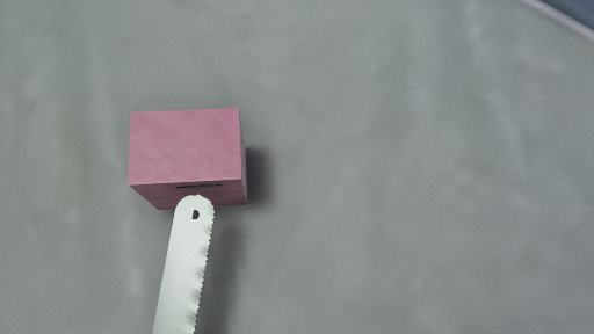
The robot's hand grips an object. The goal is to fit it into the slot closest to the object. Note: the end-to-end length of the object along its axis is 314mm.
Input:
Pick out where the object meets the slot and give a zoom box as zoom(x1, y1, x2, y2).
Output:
zoom(120, 110, 300, 290)
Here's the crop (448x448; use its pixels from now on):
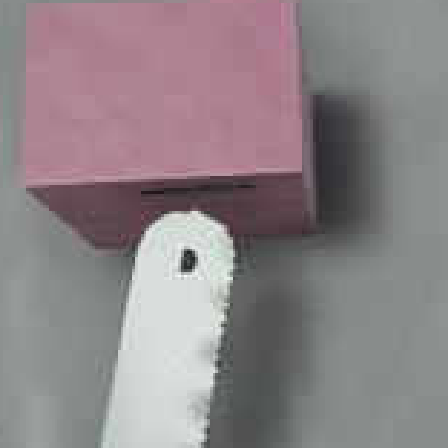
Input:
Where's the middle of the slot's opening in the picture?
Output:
(195, 188)
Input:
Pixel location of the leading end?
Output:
(195, 210)
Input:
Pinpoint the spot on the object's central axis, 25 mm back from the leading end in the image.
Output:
(157, 425)
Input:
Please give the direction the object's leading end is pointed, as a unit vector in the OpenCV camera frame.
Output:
[0.13, -0.97, 0.20]
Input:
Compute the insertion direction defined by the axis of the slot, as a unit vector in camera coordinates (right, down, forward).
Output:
[-0.07, -0.95, 0.30]
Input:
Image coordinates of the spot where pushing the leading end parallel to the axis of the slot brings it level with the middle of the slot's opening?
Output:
(195, 188)
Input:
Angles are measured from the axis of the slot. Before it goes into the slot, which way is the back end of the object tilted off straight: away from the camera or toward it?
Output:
The back end is tilted 8.5° away from the camera.
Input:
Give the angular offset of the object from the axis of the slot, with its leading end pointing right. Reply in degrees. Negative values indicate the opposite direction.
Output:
10.2
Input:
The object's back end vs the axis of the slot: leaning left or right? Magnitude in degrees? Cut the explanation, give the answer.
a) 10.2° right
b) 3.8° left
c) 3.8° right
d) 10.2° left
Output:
d
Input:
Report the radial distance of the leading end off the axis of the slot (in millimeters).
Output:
0 mm
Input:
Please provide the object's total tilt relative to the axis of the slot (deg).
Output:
13.2°
